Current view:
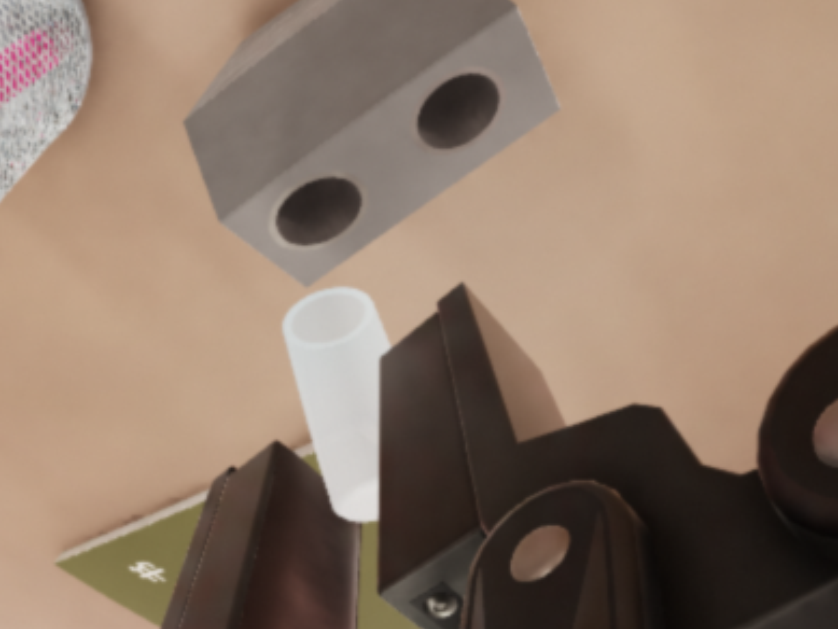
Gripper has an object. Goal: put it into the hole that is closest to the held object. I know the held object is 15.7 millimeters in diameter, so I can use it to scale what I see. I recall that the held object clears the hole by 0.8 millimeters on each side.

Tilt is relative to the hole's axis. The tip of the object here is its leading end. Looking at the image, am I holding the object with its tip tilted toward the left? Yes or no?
No
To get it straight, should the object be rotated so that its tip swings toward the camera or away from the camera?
Toward the camera
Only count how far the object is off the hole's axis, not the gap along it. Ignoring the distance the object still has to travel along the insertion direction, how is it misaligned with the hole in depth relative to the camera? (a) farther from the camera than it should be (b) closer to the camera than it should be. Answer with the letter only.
b
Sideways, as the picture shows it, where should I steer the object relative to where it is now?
Further right
